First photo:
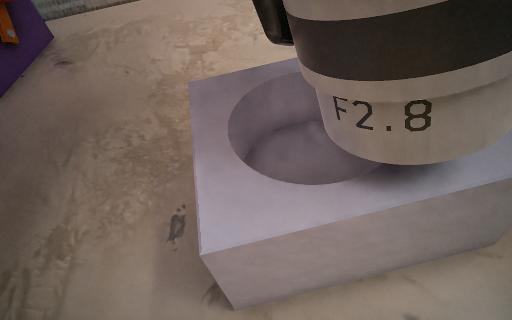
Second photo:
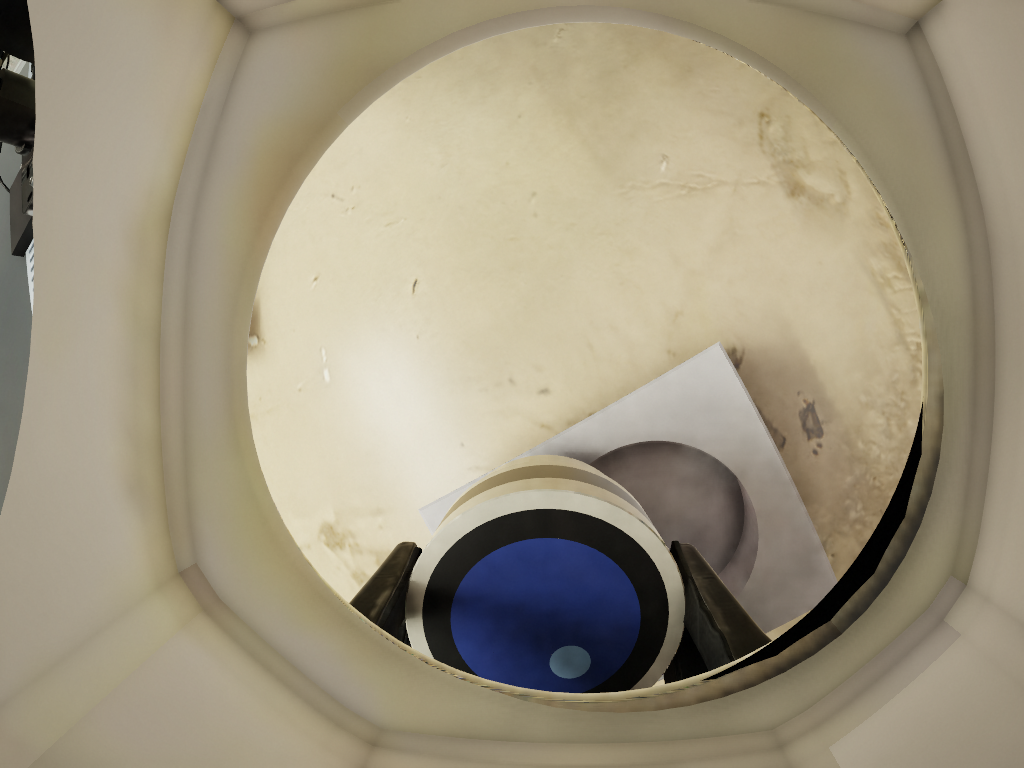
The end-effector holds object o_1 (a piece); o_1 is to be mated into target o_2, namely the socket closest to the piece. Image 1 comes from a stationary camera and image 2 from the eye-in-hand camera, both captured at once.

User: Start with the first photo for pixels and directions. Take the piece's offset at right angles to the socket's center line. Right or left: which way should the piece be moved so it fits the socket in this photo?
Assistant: left
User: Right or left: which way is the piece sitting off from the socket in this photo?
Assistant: right
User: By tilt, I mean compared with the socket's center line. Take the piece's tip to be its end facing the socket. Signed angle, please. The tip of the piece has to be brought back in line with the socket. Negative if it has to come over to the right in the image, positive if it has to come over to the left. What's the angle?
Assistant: 12.7°
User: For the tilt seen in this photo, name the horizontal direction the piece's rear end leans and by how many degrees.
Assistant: Left, 12.7°
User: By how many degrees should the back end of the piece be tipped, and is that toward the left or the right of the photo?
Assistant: 12.7°, toward the right.
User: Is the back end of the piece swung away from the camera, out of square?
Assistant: Yes
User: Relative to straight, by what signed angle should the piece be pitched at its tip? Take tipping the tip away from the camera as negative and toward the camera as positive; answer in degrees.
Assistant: -2.5°
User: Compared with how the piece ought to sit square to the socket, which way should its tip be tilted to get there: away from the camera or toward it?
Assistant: Away from the camera
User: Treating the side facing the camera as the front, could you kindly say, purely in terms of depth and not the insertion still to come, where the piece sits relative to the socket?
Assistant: In front of it
